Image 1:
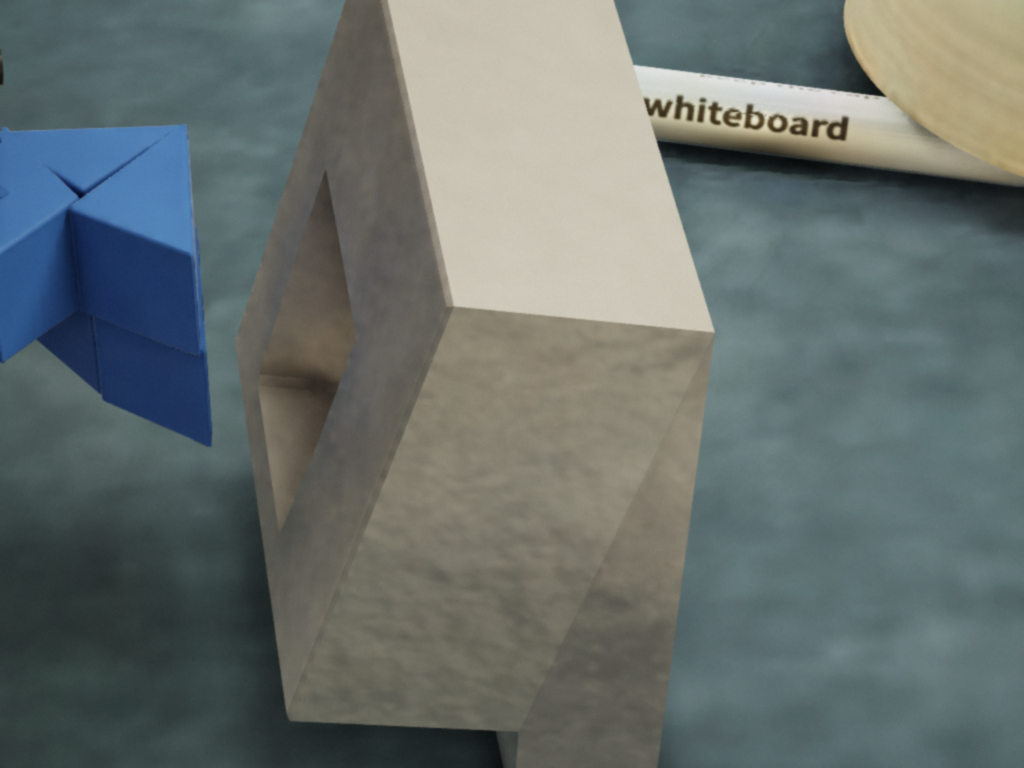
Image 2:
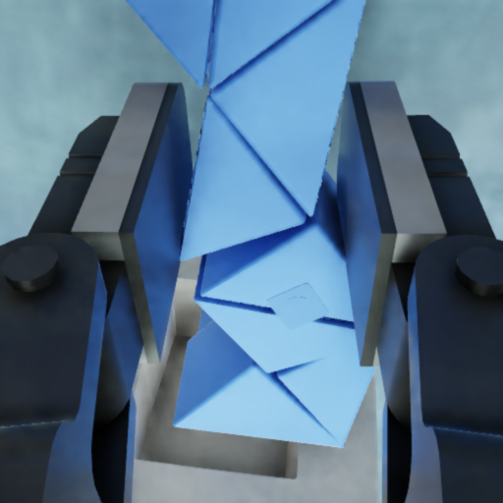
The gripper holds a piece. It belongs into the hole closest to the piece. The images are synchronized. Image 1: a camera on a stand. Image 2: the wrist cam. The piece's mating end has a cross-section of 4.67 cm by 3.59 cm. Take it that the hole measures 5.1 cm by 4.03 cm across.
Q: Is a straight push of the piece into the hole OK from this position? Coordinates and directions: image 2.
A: No. Tilt the piece's back end 15° toward the camera, pivoting on its leading end. Turn it 2° clockwise, as seen from its back end. Shift the piece 10.0 mm left and 4.9 mm away from the camera. Then push it straight in.
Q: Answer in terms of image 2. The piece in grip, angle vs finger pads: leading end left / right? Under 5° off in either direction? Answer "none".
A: Left
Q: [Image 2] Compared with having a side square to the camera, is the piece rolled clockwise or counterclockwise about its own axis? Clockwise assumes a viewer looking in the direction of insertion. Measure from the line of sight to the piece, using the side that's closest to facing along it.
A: Counterclockwise
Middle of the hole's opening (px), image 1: (303, 357)
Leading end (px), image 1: (203, 286)
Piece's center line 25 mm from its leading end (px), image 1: (54, 297)
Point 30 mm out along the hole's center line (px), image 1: (129, 341)
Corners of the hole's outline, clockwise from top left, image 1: (325, 167), (356, 336), (280, 543), (256, 374)
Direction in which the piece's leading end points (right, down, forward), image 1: [0.99, -0.08, 0.12]
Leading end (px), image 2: (266, 354)
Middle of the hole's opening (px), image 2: (222, 367)
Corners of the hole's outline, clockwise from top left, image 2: (163, 276), (307, 293), (296, 480), (118, 457)
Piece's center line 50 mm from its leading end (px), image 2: (302, 153)
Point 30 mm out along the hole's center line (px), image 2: (226, 300)
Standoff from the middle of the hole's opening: 17.5 mm
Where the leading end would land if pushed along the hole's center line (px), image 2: (261, 389)
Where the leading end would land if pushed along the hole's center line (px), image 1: (302, 296)
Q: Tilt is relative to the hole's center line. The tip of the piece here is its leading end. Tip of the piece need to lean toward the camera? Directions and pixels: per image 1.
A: No
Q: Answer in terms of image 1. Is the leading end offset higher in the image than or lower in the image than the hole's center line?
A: Higher
